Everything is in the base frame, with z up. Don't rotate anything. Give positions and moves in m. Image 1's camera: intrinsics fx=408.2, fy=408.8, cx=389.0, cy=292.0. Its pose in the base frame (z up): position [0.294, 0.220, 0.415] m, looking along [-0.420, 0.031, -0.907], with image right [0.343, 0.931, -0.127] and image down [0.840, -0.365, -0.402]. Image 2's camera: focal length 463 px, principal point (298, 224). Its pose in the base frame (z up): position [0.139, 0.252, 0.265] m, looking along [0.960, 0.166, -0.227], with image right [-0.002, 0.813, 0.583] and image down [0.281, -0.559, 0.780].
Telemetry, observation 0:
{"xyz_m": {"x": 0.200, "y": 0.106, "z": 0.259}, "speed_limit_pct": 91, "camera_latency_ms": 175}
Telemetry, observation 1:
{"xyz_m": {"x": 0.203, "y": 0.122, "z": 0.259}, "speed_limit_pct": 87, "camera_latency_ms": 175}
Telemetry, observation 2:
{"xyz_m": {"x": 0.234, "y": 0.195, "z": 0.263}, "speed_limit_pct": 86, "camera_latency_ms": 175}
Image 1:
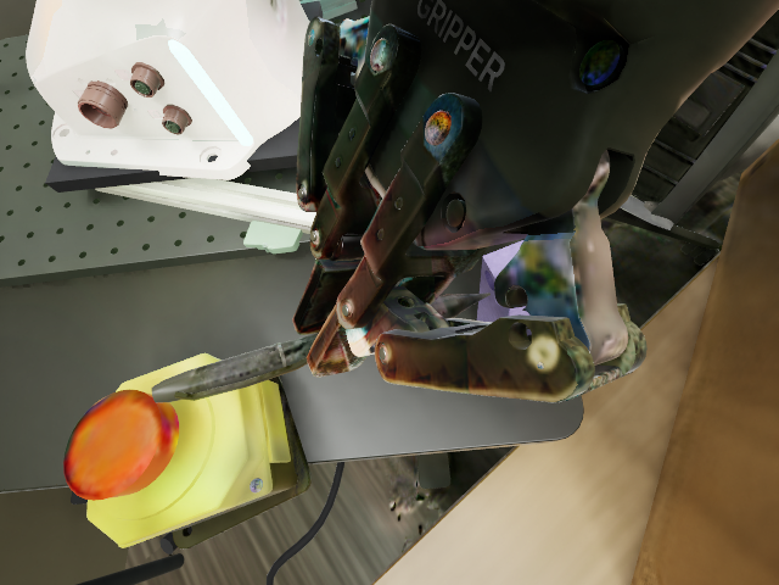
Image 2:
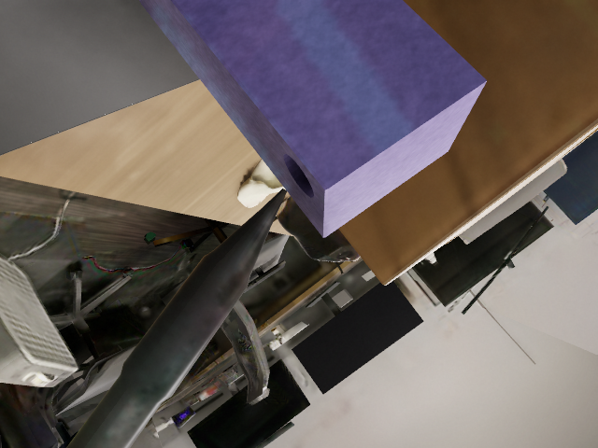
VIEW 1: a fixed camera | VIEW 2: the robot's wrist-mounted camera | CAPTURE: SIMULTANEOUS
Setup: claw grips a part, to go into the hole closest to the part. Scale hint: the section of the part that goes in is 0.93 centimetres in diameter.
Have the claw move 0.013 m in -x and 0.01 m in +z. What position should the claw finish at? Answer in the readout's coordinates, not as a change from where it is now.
{"x": 0.221, "y": 0.195, "z": 0.273}

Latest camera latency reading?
175 ms
